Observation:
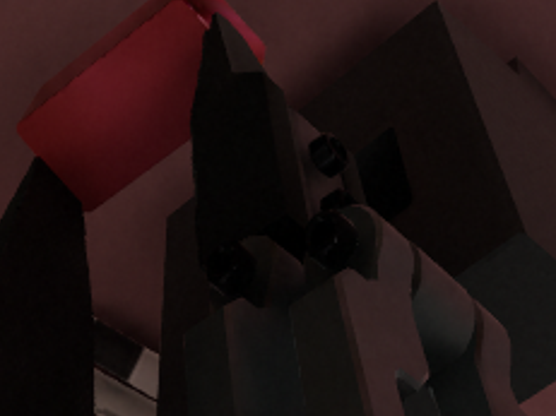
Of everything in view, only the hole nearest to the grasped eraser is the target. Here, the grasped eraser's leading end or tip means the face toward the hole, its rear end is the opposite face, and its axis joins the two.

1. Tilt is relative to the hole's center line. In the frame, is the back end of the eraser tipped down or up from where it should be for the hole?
up

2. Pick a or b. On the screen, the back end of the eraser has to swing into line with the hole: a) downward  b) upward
a

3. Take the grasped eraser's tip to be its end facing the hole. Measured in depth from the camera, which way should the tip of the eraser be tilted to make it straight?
Away from the camera

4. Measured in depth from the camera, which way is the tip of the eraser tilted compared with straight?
Toward the camera

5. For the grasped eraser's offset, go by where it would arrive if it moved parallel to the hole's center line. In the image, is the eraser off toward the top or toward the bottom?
Bottom

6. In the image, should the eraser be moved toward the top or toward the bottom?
Top

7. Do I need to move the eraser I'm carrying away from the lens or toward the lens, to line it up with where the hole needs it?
I need to move it away from the lens.

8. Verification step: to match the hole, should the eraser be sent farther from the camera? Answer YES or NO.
YES

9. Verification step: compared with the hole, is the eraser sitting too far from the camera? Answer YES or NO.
NO
